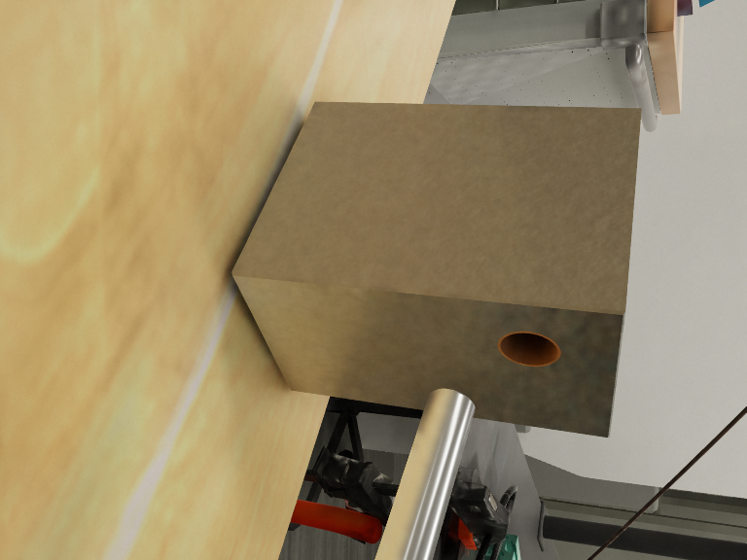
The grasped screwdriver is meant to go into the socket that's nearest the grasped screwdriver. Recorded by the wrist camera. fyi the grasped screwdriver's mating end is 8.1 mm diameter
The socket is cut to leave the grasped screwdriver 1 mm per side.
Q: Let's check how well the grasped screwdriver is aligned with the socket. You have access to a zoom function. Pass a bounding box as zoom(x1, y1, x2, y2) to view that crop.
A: zoom(240, 180, 620, 560)
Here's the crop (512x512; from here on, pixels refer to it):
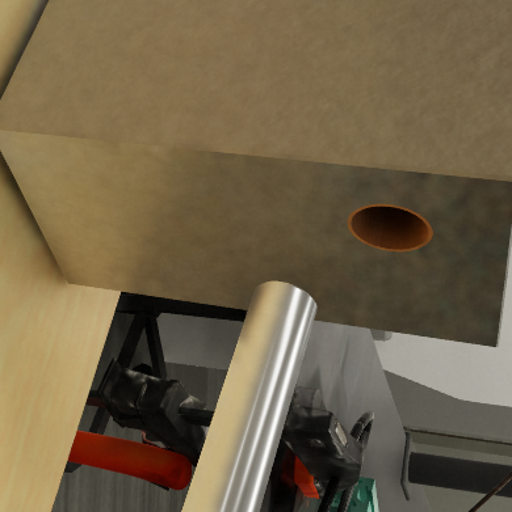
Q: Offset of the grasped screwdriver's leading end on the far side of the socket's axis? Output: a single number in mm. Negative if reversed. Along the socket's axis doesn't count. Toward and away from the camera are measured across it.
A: -2.3
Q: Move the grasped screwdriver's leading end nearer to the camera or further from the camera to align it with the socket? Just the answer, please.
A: further
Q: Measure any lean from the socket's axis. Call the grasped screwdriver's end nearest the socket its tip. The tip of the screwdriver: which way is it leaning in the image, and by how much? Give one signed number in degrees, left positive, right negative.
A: -4°
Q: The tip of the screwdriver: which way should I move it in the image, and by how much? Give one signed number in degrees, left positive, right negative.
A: 4°
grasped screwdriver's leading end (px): x=286, y=296
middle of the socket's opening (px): x=389, y=228
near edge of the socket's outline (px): x=395, y=207
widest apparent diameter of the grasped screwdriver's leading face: 65 px
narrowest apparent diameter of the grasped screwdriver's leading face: 29 px
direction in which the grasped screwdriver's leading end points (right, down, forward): [0.32, -0.76, 0.56]
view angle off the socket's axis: 57°
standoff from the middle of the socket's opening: 14.5 mm
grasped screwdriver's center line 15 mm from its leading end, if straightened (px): x=260, y=408
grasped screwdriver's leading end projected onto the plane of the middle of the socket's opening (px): x=308, y=201
